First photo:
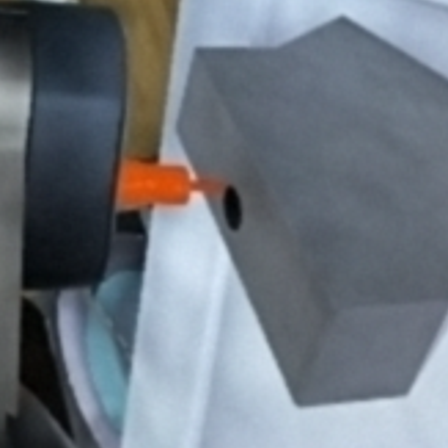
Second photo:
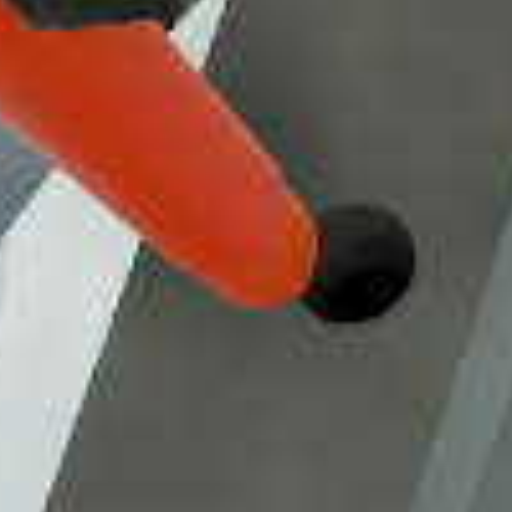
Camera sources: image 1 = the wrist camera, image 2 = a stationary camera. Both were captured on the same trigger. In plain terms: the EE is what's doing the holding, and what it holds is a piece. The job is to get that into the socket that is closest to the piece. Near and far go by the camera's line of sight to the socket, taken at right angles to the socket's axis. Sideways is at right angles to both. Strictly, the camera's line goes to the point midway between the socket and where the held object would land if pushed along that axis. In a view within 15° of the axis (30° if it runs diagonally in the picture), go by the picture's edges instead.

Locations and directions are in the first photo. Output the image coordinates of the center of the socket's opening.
(232, 208)
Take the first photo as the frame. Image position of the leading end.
(225, 187)
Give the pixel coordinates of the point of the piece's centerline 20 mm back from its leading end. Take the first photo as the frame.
(138, 182)
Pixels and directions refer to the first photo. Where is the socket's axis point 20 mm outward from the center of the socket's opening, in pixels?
(146, 212)
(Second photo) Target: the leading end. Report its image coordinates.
(294, 285)
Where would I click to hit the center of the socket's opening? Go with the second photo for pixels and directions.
(350, 262)
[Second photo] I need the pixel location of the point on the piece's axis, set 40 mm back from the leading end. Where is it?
(111, 100)
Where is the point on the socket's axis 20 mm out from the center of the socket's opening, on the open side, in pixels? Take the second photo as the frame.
(299, 160)
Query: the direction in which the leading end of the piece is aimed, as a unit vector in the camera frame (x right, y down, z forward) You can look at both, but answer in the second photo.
[0.42, 0.16, 0.89]
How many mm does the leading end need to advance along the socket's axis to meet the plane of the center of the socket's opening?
1.2 mm
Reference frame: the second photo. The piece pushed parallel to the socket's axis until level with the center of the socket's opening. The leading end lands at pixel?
(298, 290)
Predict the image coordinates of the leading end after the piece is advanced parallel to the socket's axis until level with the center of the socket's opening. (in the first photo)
(230, 187)
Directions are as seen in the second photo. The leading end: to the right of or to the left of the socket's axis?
left
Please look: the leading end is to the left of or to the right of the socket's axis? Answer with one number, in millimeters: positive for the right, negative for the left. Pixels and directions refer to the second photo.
-4.2
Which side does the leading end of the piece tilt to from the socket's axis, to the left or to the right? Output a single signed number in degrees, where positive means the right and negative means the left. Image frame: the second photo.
5
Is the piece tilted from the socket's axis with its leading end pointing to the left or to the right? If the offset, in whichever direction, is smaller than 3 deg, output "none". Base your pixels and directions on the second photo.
right
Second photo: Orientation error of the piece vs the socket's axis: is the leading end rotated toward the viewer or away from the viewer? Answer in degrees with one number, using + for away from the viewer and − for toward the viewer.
1
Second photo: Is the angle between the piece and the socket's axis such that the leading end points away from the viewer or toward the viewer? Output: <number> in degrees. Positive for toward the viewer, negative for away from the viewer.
-1
